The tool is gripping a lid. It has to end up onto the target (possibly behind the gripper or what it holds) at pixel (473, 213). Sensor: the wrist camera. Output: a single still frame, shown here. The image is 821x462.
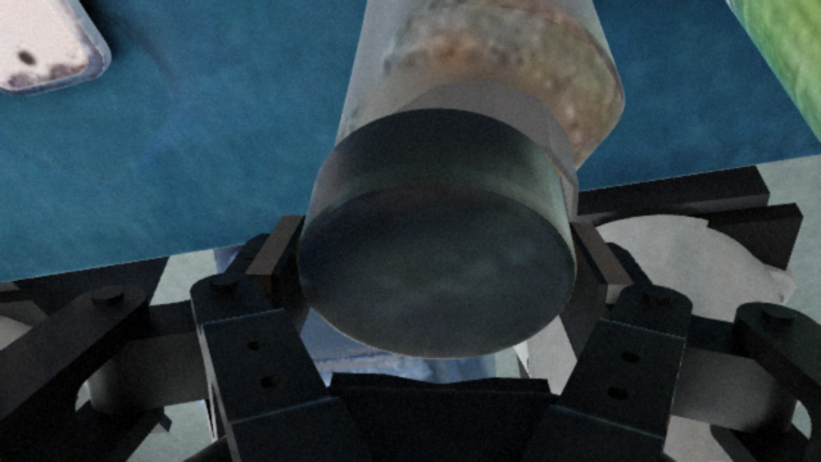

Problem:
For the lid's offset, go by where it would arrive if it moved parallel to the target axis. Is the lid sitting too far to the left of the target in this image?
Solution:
Yes
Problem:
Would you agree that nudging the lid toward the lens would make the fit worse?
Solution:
Yes
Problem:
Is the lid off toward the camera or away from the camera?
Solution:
toward the camera
